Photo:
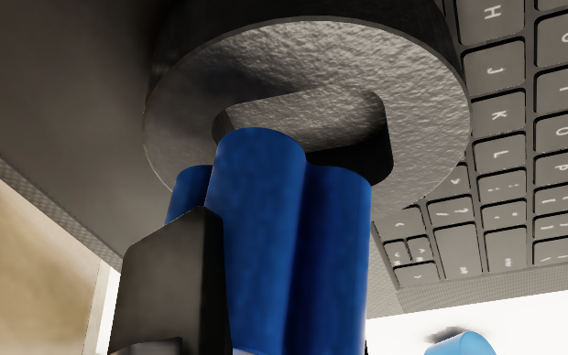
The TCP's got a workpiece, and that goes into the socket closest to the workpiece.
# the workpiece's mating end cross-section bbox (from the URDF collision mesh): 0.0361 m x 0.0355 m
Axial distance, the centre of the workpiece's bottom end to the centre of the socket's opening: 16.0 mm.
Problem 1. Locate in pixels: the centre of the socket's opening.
(306, 150)
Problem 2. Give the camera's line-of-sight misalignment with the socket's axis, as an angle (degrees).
50.7°
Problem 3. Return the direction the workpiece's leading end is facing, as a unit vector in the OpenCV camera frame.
[0.12, -0.83, 0.54]
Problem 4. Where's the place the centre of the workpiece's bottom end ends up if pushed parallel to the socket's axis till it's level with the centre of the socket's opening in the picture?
(270, 132)
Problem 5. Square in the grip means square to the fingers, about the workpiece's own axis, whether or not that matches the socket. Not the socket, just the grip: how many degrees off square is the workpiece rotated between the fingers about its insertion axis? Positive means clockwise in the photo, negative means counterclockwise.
-14.2°
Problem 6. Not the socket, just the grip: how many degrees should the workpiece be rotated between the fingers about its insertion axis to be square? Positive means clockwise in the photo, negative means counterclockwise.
14.2°
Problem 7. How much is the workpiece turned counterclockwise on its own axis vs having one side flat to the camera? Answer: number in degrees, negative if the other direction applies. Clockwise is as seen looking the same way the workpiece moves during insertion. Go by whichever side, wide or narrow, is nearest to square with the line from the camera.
-31.0
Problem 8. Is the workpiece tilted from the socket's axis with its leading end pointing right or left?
right
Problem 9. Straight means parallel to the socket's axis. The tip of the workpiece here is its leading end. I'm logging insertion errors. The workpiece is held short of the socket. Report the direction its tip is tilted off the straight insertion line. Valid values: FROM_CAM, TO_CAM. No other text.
TO_CAM
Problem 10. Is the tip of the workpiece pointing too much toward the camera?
Yes
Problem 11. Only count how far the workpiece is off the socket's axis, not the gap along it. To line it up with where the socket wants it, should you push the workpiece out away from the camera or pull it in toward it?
Push out
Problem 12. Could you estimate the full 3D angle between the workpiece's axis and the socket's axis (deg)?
9.0°
